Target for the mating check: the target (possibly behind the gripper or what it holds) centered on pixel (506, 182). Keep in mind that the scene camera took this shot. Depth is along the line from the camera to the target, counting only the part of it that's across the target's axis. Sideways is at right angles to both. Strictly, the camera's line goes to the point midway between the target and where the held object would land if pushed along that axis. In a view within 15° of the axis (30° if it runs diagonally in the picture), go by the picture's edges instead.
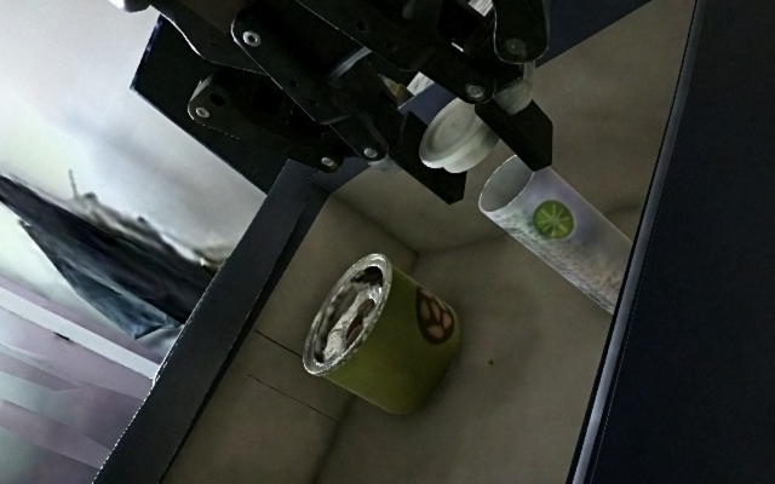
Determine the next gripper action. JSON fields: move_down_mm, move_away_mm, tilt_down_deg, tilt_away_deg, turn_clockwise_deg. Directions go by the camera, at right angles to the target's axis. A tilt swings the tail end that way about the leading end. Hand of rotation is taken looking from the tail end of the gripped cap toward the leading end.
{"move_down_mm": 2.8, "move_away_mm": 0.1, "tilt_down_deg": 5, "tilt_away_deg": 8, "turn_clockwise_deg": 0}
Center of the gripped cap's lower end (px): [472, 143]
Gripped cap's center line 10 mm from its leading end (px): [455, 126]
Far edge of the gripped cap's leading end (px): [459, 132]
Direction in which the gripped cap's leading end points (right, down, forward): [0.69, 0.53, 0.49]
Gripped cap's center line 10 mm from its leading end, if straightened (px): [453, 126]
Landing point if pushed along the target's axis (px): [511, 176]
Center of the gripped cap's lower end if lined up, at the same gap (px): [467, 149]
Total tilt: 9 deg
